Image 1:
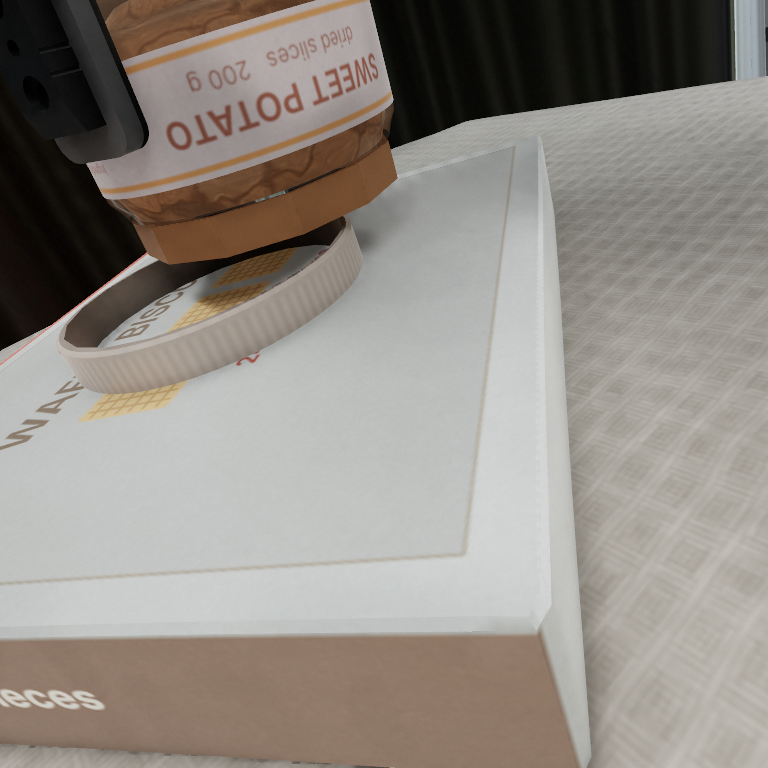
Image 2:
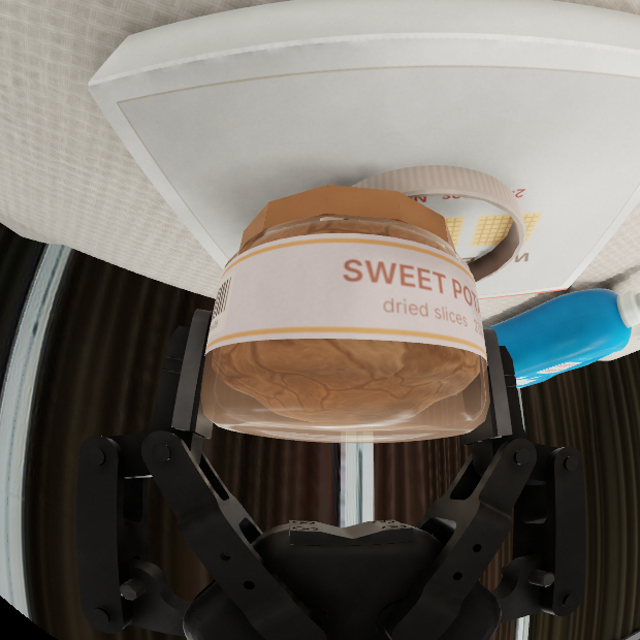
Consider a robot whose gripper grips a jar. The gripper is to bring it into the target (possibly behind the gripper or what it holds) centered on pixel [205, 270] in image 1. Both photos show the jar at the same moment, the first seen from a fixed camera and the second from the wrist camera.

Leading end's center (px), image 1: [273, 208]
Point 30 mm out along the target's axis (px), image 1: [150, 159]
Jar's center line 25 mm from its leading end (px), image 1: [241, 119]
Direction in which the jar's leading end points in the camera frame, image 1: [0.26, 0.82, 0.51]
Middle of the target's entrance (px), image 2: [423, 256]
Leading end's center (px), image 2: [348, 256]
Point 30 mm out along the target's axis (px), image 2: [430, 329]
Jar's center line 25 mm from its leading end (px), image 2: [347, 321]
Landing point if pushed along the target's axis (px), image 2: [348, 244]
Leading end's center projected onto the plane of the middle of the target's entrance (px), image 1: [280, 224]
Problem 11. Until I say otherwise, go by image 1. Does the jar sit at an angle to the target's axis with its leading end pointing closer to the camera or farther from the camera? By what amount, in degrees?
1° farther
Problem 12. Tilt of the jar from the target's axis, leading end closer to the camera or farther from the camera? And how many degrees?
1° farther
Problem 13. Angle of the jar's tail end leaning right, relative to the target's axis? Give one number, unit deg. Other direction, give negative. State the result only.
2
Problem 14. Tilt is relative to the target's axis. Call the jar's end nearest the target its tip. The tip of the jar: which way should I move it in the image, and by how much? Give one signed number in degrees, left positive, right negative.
-2°
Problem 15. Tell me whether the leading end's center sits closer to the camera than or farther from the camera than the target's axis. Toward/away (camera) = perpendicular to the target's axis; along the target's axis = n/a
Farther
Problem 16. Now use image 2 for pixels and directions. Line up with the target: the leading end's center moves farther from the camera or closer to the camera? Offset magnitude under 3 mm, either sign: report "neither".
Farther
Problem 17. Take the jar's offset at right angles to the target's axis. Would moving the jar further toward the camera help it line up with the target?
No
